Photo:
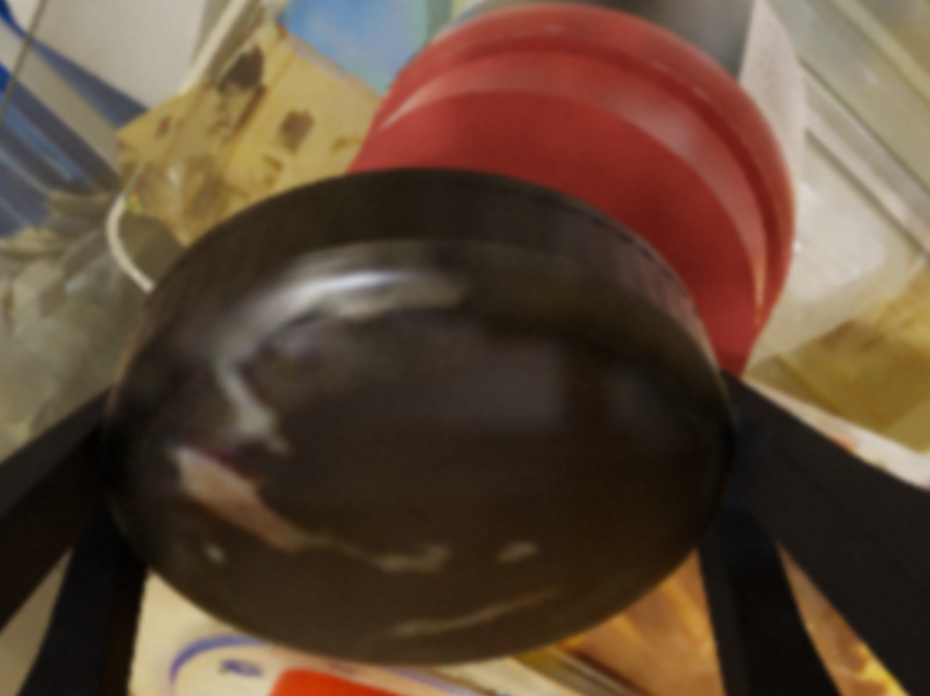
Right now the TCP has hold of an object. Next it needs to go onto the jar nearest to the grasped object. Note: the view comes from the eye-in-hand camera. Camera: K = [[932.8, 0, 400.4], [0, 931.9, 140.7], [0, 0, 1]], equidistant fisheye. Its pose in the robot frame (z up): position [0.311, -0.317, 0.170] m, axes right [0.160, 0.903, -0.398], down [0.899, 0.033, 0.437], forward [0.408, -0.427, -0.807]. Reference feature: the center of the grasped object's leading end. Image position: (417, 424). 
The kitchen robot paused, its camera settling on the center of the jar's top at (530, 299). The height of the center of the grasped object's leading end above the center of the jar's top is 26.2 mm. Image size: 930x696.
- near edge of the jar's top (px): (627, 118)
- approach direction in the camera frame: [0.40, -0.44, 0.81]
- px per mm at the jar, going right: 7.4
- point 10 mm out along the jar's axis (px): (507, 344)
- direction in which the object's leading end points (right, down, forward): [0.00, -0.47, 0.88]
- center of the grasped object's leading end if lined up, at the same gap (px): (463, 429)
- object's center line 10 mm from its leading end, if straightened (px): (381, 483)
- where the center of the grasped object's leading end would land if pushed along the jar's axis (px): (490, 298)

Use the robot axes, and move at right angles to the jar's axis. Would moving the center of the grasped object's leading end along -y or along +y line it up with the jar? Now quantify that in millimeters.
6 mm +y

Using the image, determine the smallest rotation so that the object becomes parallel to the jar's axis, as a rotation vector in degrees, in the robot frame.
[23, -4, 0]

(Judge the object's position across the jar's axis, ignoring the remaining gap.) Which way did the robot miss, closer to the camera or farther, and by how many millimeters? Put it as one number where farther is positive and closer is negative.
+3 mm

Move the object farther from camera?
No

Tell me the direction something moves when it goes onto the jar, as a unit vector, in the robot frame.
[0.00, 0.00, -1.00]

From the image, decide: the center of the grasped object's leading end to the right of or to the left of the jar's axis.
left

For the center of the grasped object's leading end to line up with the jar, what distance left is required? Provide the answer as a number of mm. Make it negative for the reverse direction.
-5

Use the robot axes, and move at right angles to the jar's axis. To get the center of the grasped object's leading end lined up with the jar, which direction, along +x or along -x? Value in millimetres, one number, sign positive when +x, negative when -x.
0

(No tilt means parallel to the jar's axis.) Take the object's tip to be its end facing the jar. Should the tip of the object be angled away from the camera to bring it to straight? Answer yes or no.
no

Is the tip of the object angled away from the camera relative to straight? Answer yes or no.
yes

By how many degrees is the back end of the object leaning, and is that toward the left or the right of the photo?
22°, toward the right.

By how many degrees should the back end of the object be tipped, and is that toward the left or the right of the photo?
22°, toward the left.
